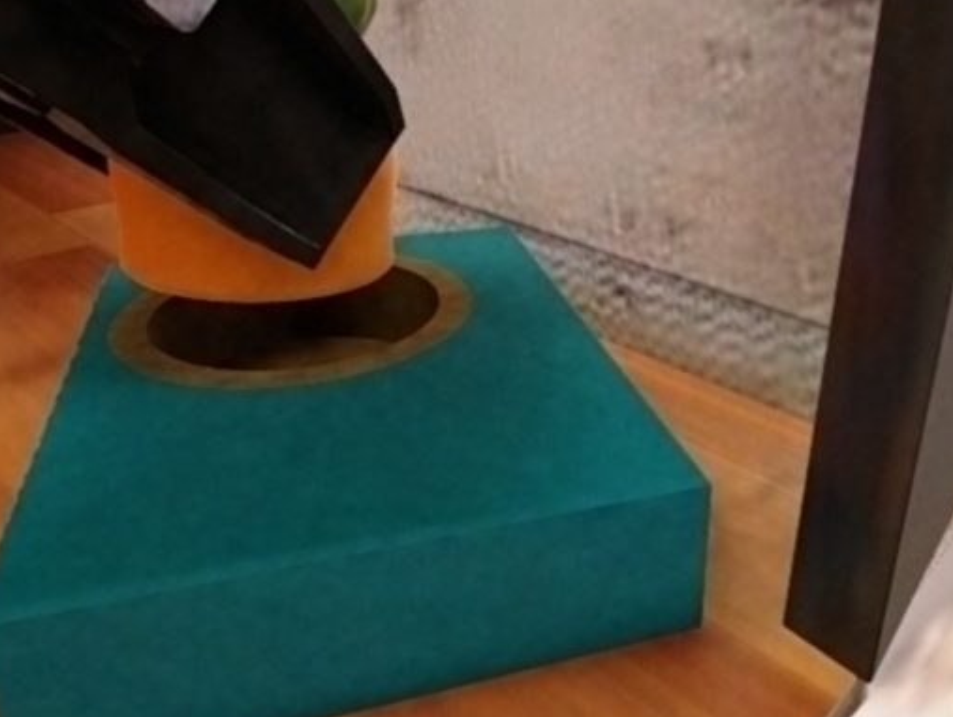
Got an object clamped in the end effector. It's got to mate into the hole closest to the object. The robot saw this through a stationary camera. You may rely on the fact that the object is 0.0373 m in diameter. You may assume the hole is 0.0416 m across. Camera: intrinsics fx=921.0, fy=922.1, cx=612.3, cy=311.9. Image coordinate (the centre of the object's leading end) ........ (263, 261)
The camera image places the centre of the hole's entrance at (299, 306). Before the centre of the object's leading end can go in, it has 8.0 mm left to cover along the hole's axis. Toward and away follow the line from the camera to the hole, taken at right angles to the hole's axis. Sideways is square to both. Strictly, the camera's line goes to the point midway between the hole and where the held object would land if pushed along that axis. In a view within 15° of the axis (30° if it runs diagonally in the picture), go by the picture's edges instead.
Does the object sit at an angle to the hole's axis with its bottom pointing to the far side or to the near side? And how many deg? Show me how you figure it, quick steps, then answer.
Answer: Bottom at (263, 261)
10 mm back along its center line: (261, 193)
If it were straight, that would be at (254, 194)
The difference has a component of 0.8 px to the far side
At about 1.94 px/mm, that's 0.8 / 1.94 = 0.4 mm
Its upper end leans asin(0.4 / 10) = 2° that way, so its bottom points to the near side
=> near side, 2°
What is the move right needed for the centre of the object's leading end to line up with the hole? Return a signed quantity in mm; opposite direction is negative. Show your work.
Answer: Bottom at (263, 261), hole at (299, 306)
Gap along the axis ≈ 8.0 mm
Pushed straight in, it lands at (270, 311)
Its miss has a component of 28.6 px left
Scale that way ≈ 7.1 px/mm
Offset = 28.6 / 7.1 = 4.0 mm
=> 4.0
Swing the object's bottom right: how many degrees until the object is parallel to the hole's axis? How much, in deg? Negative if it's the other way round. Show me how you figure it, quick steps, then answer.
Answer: Bottom at (263, 261)
10 mm back along its center line: (261, 193)
If it were straight, that would be at (254, 194)
The difference has a component of 6.8 px right
At about 7.56 px/mm, that's 6.8 / 7.56 = 0.9 mm
Its upper end leans asin(0.9 / 10) = 5° that way, so its bottom points left
=> 5
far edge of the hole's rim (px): (291, 260)
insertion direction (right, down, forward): [-0.02, 0.92, 0.40]
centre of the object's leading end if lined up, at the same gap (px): (292, 256)
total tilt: 6°
